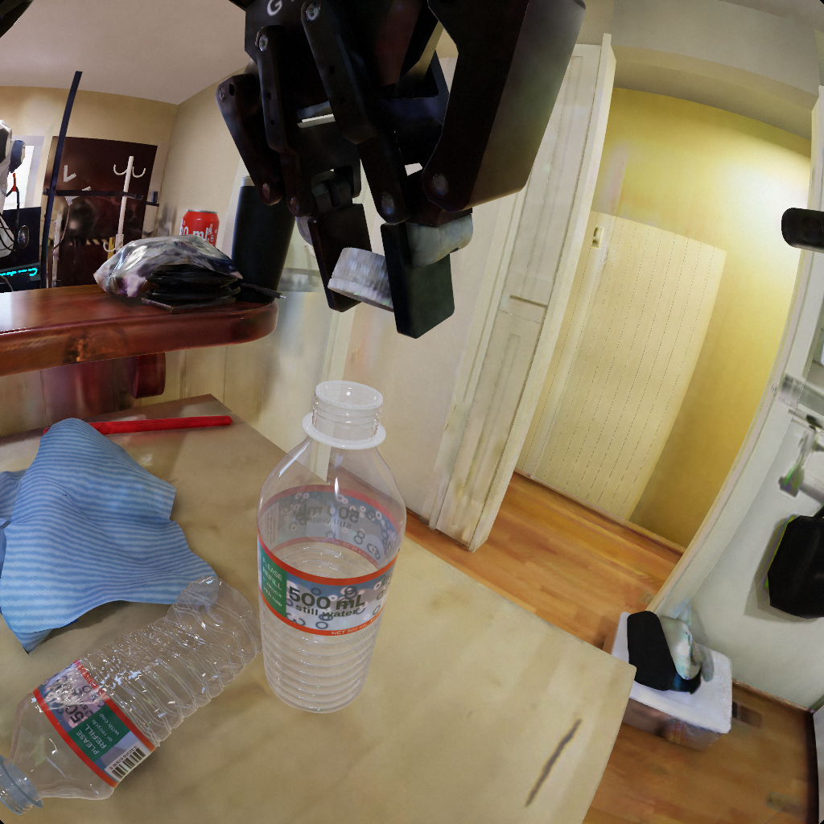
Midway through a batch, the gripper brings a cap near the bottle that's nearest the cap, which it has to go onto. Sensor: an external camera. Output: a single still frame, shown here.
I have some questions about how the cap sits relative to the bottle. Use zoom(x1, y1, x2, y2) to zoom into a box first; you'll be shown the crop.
zoom(260, 180, 490, 410)
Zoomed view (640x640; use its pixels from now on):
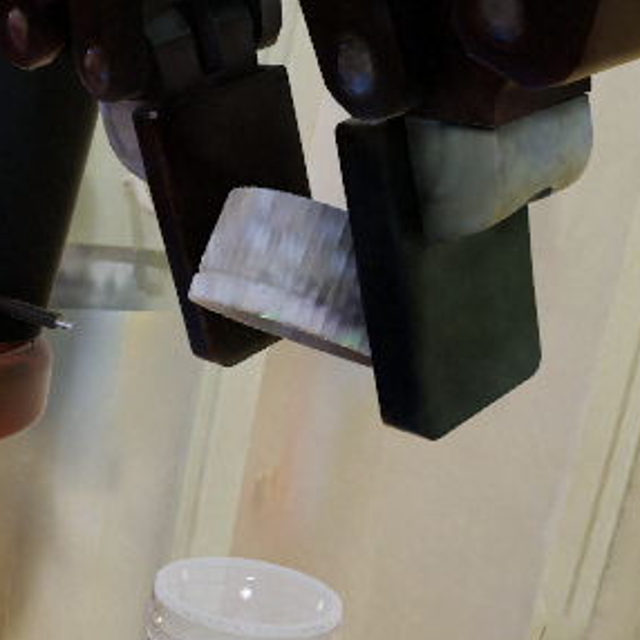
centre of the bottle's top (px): (250, 589)
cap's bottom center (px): (301, 338)
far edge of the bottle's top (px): (255, 559)
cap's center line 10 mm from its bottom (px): (329, 263)
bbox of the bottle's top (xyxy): [156, 556, 343, 628]
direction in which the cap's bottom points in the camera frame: [-0.35, 0.92, 0.16]
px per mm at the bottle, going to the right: 7.6
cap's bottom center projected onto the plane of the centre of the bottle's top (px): (254, 586)
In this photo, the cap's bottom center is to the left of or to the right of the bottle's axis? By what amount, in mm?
right, 0.5 mm
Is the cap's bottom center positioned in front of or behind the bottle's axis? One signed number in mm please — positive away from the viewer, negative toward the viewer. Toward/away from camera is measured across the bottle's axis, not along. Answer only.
1.5
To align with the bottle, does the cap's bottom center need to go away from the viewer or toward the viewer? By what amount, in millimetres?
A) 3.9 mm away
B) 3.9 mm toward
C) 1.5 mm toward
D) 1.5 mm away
C
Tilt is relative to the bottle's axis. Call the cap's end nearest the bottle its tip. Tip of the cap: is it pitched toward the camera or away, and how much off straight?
Toward, 10.4°
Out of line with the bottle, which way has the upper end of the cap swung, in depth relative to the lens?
Away from the lens
